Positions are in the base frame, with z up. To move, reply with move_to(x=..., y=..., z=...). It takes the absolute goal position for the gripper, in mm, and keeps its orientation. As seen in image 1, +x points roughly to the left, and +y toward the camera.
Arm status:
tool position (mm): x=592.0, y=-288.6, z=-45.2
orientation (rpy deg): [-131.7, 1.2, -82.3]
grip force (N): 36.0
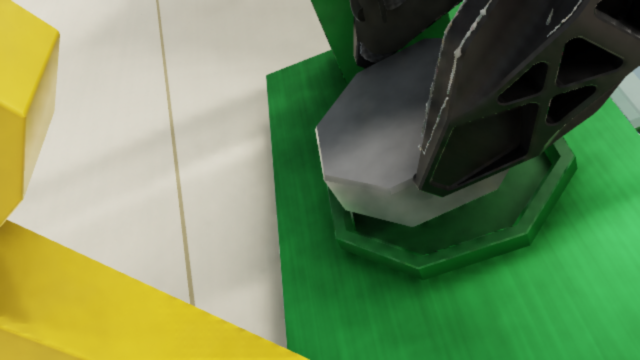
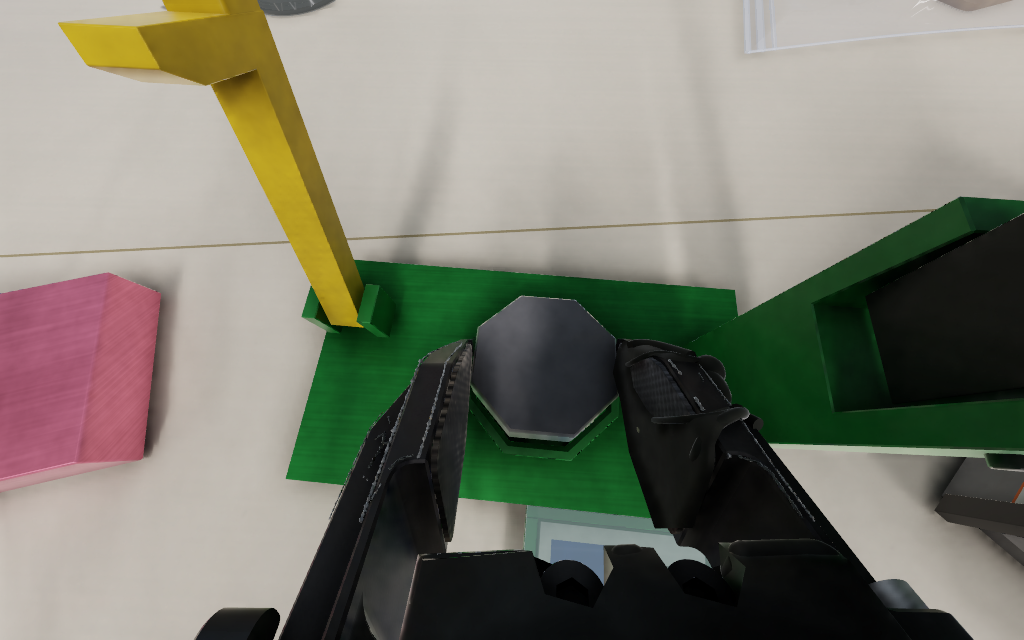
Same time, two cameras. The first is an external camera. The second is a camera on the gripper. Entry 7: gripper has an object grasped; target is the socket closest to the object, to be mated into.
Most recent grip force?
36.0 N
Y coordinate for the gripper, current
-288.6
